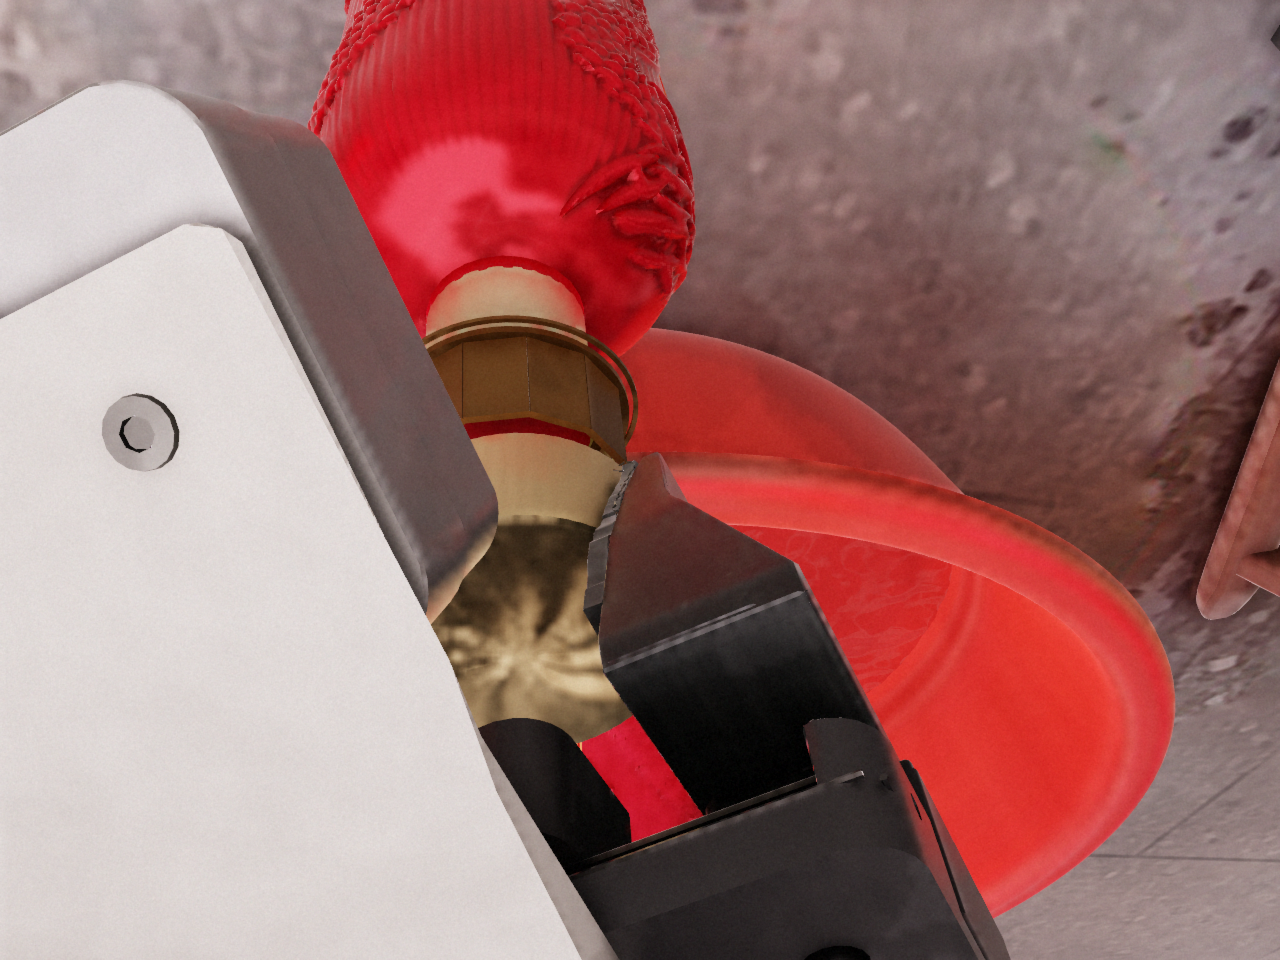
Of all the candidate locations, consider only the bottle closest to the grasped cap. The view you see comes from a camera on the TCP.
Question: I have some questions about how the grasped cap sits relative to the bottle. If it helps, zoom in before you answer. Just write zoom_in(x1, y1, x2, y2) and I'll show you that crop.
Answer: zoom_in(90, 190, 660, 760)
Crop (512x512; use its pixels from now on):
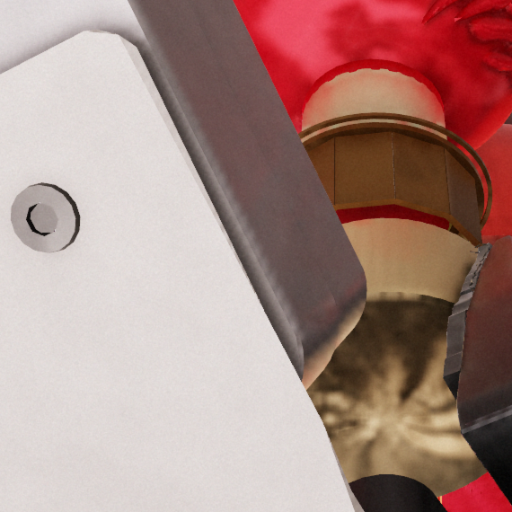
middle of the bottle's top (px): (379, 274)
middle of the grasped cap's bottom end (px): (385, 325)
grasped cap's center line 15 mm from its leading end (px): (386, 379)
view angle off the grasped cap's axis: 39 deg
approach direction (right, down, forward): [-0.09, -0.75, 0.65]
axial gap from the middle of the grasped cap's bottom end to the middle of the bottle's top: 14.3 mm
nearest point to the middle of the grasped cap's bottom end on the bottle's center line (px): (381, 333)
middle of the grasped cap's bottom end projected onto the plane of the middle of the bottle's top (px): (383, 266)
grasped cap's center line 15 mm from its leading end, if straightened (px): (387, 393)
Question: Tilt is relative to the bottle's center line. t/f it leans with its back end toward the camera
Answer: true
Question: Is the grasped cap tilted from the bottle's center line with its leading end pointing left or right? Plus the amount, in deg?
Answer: 0 deg
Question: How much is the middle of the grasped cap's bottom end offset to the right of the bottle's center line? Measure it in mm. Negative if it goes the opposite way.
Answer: 0.7
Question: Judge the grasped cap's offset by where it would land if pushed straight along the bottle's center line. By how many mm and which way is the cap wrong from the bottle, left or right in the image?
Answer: 0.7 mm right
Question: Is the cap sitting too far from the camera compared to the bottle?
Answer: No
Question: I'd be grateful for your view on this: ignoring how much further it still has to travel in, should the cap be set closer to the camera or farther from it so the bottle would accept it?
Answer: farther
